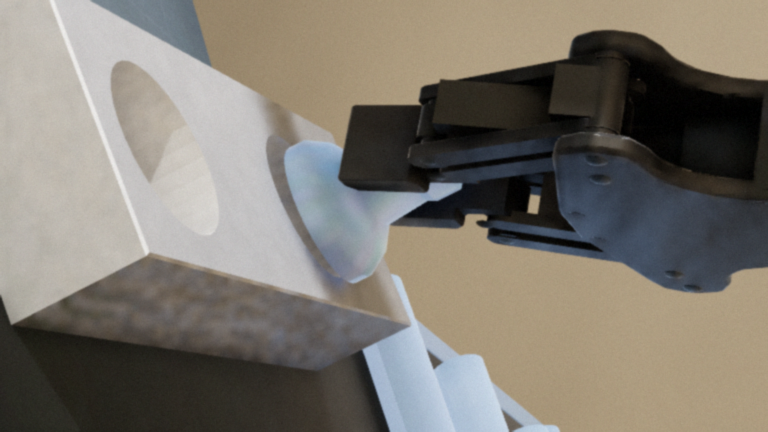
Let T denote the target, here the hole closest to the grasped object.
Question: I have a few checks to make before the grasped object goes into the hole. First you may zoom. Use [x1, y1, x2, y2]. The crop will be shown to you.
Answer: [170, 100, 460, 390]
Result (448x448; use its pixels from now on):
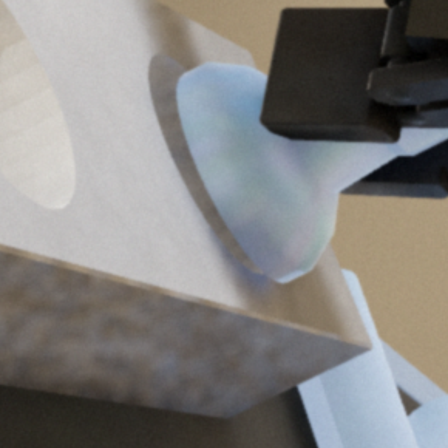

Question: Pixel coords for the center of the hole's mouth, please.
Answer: (212, 163)

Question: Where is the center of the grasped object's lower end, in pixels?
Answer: (236, 177)

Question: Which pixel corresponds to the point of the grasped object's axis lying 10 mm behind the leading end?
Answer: (293, 149)

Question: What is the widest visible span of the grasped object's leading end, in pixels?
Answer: 231 px

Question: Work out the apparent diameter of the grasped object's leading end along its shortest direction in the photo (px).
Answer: 61 px

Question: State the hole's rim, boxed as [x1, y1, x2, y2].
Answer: [148, 53, 273, 274]

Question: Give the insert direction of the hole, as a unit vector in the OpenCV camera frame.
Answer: [-0.87, 0.43, 0.23]

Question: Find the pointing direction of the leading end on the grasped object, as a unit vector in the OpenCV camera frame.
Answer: [-0.87, 0.43, 0.23]

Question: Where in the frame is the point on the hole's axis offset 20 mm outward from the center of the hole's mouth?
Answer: (327, 105)

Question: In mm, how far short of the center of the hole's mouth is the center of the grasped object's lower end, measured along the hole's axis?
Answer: 2.7 mm

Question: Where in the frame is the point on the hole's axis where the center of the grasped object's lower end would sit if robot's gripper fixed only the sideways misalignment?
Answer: (227, 155)

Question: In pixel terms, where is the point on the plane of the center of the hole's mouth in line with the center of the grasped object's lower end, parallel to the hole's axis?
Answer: (221, 185)

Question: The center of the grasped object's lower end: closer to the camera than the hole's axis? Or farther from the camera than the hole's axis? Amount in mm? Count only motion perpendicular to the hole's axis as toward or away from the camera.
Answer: closer, 1.1 mm

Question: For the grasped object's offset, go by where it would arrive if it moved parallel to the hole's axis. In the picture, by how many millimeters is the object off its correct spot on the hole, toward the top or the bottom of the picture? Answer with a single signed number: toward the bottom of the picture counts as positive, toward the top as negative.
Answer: +3.6 mm

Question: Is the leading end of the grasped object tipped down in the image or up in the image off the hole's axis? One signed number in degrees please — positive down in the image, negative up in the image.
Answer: 0

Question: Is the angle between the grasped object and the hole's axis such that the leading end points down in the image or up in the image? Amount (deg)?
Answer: 0°

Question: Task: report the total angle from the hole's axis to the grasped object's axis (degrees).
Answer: 0°
